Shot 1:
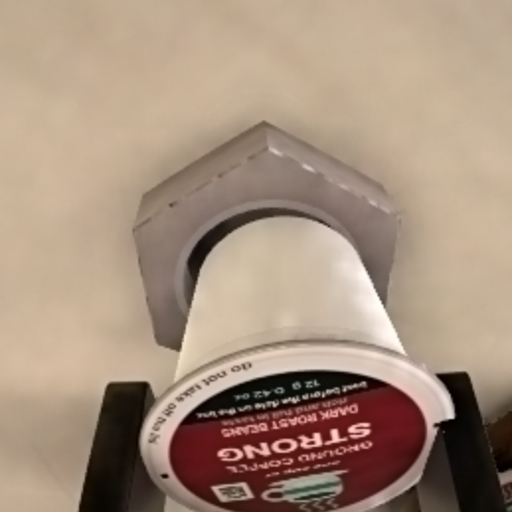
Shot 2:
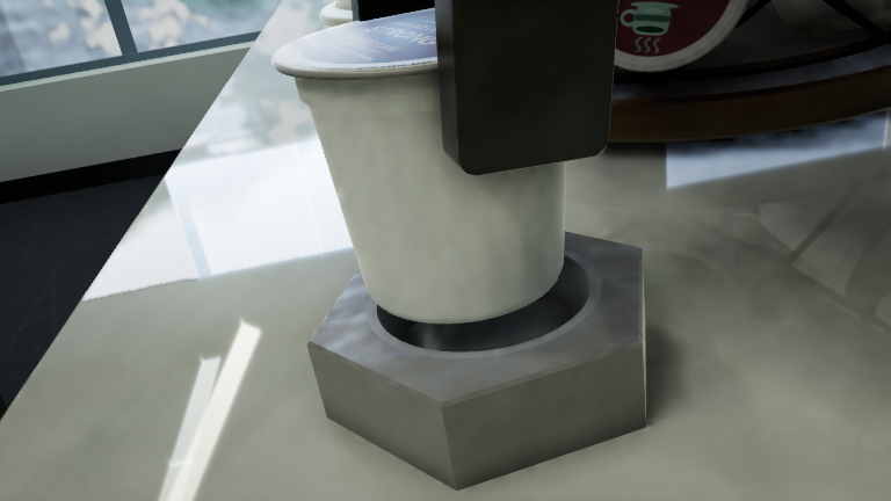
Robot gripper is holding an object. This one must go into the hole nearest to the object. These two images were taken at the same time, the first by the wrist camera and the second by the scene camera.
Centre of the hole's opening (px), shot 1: (269, 284)
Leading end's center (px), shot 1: (280, 285)
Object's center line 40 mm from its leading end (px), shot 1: (298, 436)
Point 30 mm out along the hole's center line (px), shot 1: (281, 383)
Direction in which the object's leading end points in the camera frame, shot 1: [-0.11, -0.68, 0.72]
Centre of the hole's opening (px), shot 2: (482, 291)
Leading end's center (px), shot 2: (464, 274)
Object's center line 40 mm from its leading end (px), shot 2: (434, 58)
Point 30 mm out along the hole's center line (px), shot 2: (458, 136)
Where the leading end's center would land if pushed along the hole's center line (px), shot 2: (466, 289)
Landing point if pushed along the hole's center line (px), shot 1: (279, 276)

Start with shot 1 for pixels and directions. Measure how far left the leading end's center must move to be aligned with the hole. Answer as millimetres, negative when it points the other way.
+2.5

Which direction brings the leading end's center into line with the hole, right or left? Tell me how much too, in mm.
Left, 2.5 mm

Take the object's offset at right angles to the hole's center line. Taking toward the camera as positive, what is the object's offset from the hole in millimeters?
2.0 mm

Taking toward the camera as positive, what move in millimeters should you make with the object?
-2.0 mm

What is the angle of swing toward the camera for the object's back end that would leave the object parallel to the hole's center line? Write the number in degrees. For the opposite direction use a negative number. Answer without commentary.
+1

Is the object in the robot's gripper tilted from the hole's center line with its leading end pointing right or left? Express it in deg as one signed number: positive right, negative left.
+1
